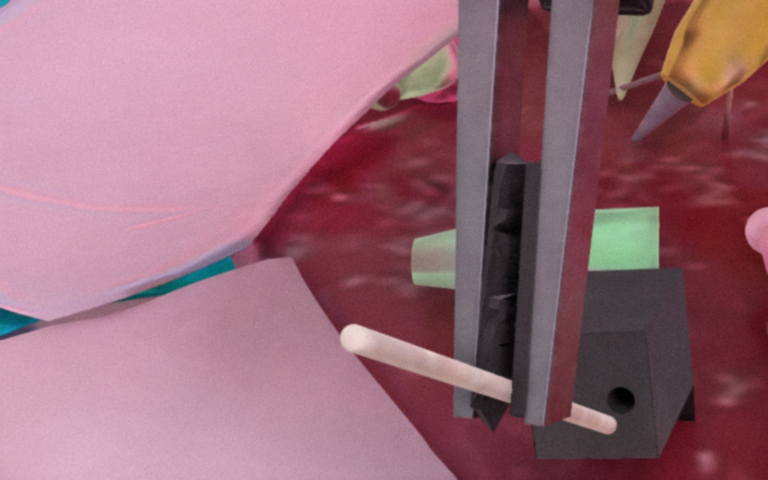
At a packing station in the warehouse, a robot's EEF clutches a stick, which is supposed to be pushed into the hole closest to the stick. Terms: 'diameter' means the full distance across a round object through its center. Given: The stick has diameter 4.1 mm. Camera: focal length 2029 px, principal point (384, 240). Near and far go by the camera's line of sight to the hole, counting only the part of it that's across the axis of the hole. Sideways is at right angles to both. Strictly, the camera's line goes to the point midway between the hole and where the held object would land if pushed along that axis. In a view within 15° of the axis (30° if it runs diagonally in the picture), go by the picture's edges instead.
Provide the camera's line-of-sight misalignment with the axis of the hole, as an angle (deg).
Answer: 24°
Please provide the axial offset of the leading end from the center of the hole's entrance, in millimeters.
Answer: 15.1 mm
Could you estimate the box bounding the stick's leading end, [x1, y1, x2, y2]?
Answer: [599, 416, 617, 434]
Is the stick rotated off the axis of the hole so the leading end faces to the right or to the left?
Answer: right
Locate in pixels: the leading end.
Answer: (608, 425)
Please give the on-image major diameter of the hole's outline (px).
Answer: 29 px
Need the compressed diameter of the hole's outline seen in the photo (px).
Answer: 26 px
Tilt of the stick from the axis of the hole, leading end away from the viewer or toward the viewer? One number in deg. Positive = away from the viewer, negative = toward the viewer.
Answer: 22
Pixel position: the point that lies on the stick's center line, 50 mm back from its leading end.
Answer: (556, 407)
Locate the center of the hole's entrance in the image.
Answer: (620, 400)
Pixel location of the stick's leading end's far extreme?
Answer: (603, 432)
